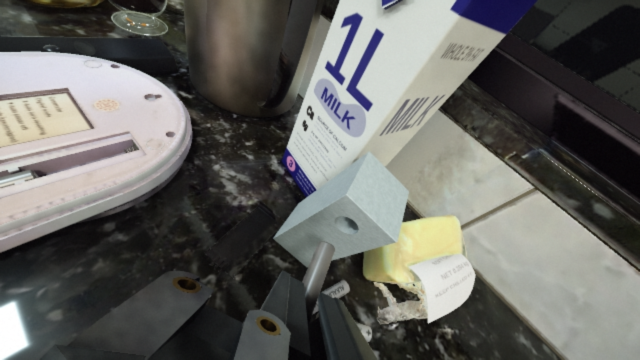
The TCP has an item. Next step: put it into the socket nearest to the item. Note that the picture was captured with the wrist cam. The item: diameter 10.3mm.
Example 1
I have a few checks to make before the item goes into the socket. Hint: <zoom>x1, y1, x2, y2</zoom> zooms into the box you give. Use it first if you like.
<zoom>240, 210, 390, 360</zoom>
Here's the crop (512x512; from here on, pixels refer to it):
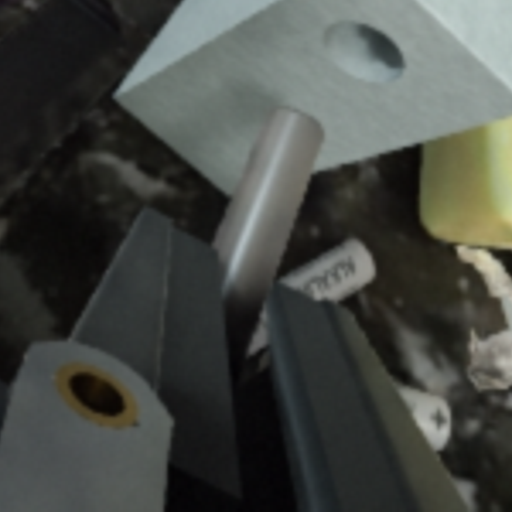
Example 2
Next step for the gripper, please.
Swing the item's tail end 5° left and 9° closer to the camera, pivoting on its leading end. Shift the item 0.50 cm right and 0.70 cm closer to the camera. Then push it straight in.
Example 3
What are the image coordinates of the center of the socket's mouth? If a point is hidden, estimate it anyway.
(362, 52)
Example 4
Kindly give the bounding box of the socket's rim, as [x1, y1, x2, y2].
[322, 21, 405, 82]
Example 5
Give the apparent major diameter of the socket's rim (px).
88 px
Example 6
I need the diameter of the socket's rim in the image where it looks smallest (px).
52 px
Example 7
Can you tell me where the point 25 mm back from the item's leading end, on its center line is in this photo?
(238, 272)
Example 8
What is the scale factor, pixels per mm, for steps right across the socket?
6.0
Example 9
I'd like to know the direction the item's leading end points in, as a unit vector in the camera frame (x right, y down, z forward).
[0.37, -0.73, 0.58]
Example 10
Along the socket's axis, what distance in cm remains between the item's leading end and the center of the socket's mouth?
1.31 cm
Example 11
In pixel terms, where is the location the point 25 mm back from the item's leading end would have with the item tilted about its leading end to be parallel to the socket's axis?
(227, 257)
